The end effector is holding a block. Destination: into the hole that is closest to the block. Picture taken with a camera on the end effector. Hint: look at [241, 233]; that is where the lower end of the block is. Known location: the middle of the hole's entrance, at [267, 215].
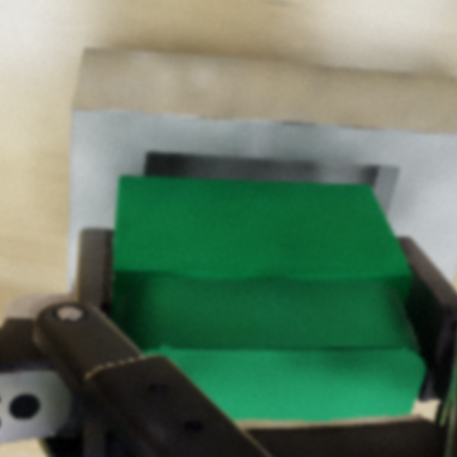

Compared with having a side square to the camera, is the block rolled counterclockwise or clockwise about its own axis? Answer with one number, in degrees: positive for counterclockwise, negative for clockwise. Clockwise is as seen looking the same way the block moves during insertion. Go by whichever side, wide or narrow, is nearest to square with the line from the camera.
-15

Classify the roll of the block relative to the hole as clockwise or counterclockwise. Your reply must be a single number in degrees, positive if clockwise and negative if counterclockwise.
-1

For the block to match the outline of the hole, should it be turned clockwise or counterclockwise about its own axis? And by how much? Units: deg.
clockwise, 1°

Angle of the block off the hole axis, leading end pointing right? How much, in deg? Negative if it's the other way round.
-1

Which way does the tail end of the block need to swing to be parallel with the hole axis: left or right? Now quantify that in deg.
left, 1°

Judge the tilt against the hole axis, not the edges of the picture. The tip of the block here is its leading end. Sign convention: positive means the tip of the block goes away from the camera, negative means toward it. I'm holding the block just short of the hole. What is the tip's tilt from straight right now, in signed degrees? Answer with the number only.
3

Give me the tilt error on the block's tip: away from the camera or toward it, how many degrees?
Away from the camera, 3°

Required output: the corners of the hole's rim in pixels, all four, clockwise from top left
[145, 151], [401, 166], [370, 269], [136, 259]

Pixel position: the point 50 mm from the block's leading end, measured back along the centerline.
[266, 372]

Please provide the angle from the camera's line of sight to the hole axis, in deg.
37°

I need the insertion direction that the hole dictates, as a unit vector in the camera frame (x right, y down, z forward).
[0.01, -0.46, 0.89]

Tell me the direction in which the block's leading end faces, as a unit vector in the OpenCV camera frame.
[0.01, -0.42, 0.91]

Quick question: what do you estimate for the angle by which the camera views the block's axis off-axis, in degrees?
35°

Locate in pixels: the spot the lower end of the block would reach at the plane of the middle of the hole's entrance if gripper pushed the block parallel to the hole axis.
[238, 217]
